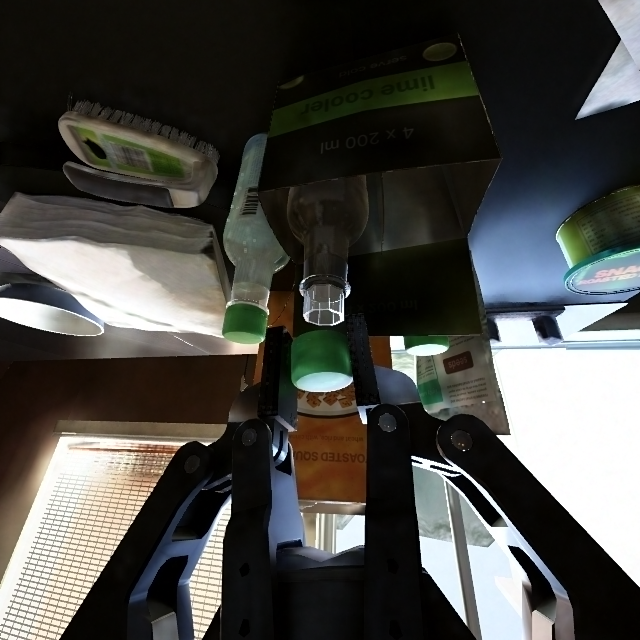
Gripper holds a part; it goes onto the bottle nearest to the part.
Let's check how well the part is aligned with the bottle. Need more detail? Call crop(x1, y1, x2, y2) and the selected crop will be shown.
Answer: crop(250, 270, 400, 420)
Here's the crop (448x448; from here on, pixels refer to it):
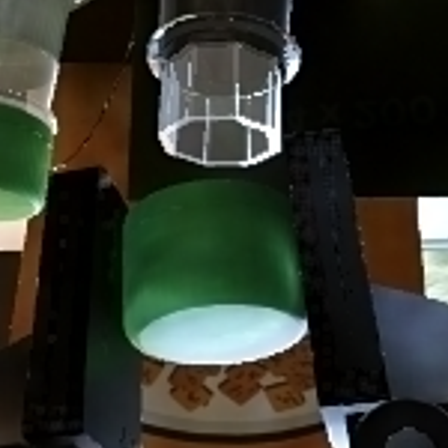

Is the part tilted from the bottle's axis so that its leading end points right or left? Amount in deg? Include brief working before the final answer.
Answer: Leading end at (211, 225)
10 mm back along its center line: (215, 288)
If it were straight, that would be at (209, 292)
The difference has a component of 6.4 px right
At about 7.15 px/mm, that's 6.4 / 7.15 = 0.9 mm
Its back end leans asin(0.9 / 10) = 5° that way, so its leading end points left
So: Left, 5°

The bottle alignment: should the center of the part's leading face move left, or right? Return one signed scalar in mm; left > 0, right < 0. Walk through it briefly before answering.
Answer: Leading end at (211, 225), bottle at (219, 142)
Gap along the axis ≈ 17.4 mm
Pushed straight on, it lands at (215, 119)
Its miss has a component of 4.9 px left
Scale that way ≈ 6.24 px/mm
Offset = 4.9 / 6.24 = 0.8 mm
So: -0.8

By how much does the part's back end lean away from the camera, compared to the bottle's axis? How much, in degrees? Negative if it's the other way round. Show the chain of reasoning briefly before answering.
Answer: If it were straight, the part would be seen about 71° from end-on
It's seen about 61° from end-on
Its back end leans 71 - 61 = 10° closer to the camera, so its leading end points farther from the camera
So: -10

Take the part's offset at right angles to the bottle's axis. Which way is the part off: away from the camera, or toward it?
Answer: toward

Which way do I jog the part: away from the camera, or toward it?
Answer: away
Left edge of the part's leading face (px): (123, 228)
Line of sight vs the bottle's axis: 65°
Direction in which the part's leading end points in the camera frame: [-0.05, -0.83, 0.56]
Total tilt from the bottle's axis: 11°
